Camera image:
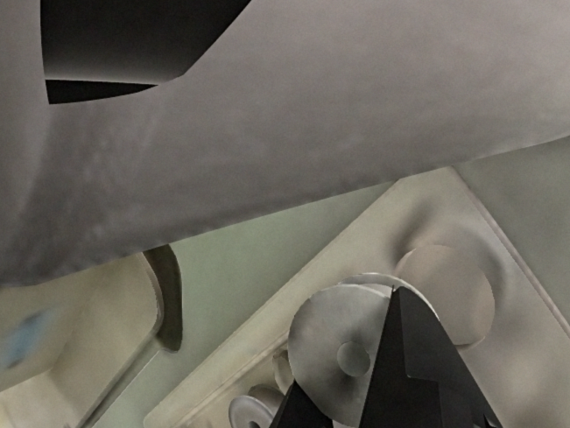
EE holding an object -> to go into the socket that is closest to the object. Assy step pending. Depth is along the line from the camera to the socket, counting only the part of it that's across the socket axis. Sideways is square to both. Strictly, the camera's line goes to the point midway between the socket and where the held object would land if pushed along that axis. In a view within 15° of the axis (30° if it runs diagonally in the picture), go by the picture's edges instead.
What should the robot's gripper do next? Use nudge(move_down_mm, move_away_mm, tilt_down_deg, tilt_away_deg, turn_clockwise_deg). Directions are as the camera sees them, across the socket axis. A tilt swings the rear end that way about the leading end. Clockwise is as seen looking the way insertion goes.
nudge(1.3, 5.9, 0, 10, 0)
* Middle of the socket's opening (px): (440, 300)
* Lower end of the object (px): (378, 341)
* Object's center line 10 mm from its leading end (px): (354, 358)
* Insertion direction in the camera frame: [0.52, -0.28, 0.81]
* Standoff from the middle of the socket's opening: 34.5 mm
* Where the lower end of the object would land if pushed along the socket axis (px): (453, 283)
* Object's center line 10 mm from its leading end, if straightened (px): (348, 363)
